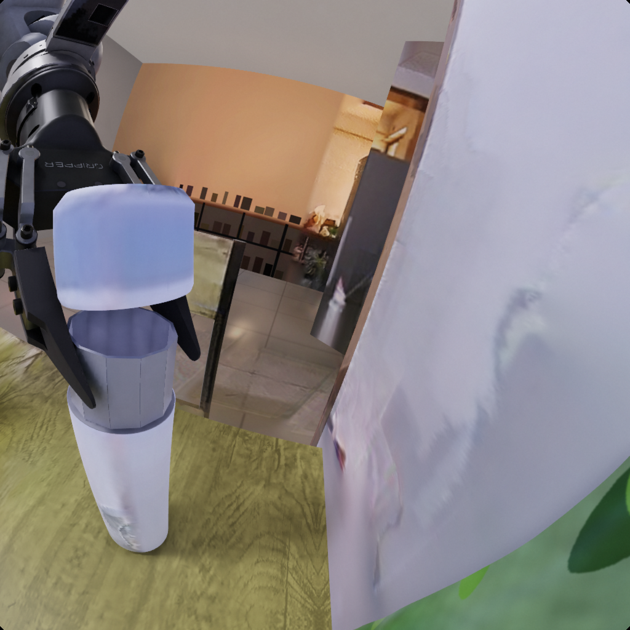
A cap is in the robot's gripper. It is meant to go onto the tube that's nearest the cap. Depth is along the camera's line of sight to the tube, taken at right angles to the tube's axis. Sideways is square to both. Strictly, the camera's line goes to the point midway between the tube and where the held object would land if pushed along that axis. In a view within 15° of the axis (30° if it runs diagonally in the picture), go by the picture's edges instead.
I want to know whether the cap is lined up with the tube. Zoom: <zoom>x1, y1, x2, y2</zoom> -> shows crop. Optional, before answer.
<zoom>0, 180, 270, 450</zoom>
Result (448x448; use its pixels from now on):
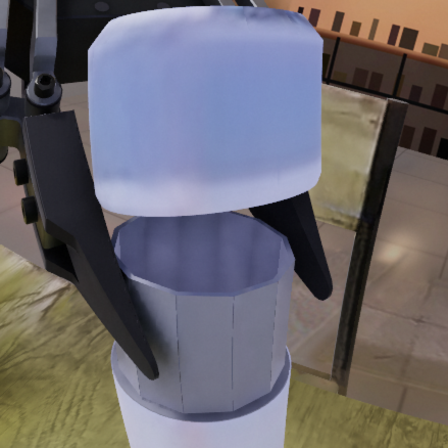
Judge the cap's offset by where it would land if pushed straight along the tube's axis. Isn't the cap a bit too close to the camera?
Yes
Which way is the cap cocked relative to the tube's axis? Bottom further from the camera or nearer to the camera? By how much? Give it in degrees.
8.9° nearer
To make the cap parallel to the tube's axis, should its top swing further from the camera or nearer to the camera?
Nearer
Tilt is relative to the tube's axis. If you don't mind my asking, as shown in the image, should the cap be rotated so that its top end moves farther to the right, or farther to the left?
Its top end should move 10.3° farther to the right.
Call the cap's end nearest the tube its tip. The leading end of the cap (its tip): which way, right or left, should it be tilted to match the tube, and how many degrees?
Left, 10.3°
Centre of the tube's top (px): (201,244)
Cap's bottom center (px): (208,185)
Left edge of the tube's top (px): (109,237)
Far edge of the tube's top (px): (204,205)
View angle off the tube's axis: 63.4°
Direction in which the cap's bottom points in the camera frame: [-0.07, 0.96, 0.28]
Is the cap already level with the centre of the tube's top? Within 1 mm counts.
No
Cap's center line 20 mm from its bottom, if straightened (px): (220,93)
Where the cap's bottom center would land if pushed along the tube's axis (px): (203,248)
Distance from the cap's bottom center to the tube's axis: 2.2 mm
